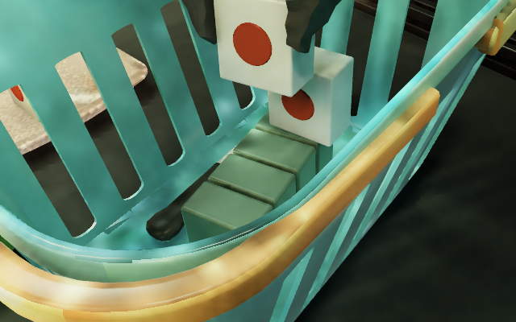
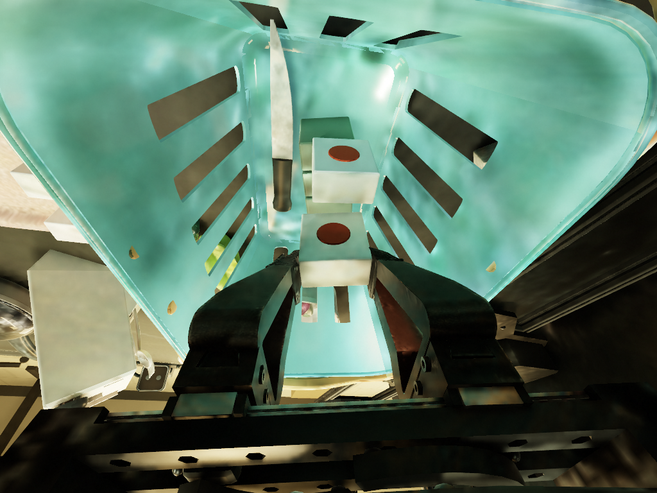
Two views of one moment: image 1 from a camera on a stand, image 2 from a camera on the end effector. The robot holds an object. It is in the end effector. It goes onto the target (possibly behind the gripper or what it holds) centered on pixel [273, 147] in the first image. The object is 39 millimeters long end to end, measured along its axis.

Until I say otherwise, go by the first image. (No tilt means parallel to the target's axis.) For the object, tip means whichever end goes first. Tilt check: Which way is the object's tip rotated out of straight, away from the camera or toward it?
The tip is rotated 4° toward the camera.

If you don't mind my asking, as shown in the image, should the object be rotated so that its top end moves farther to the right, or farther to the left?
Its top end should move 2° farther to the left.

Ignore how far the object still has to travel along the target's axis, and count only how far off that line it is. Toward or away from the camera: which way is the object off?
Toward the camera

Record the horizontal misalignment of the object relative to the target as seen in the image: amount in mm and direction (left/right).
1.2 mm left

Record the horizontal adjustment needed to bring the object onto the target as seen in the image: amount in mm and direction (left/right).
1.2 mm right
